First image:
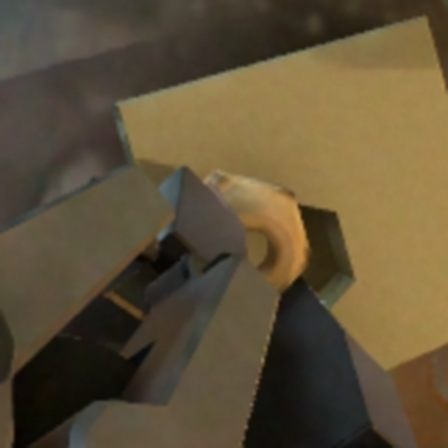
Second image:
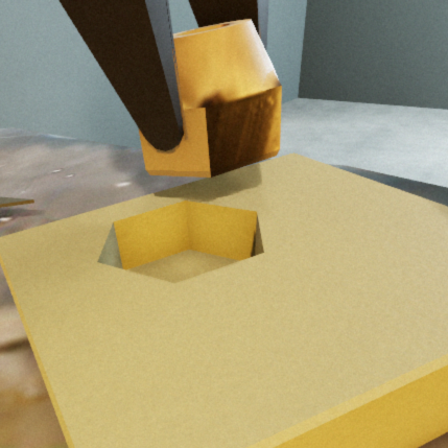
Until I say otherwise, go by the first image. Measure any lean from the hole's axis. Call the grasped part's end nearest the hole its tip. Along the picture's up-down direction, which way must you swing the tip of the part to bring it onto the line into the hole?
Downward
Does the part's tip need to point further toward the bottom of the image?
Yes
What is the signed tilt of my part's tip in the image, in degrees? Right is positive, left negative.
2°
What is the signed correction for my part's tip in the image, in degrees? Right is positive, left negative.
-2°
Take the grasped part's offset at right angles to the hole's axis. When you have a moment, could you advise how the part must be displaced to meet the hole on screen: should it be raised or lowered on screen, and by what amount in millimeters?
Lowered, 9.2 mm
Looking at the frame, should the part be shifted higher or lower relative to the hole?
Lower
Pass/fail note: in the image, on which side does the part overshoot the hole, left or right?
Left
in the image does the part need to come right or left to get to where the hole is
right
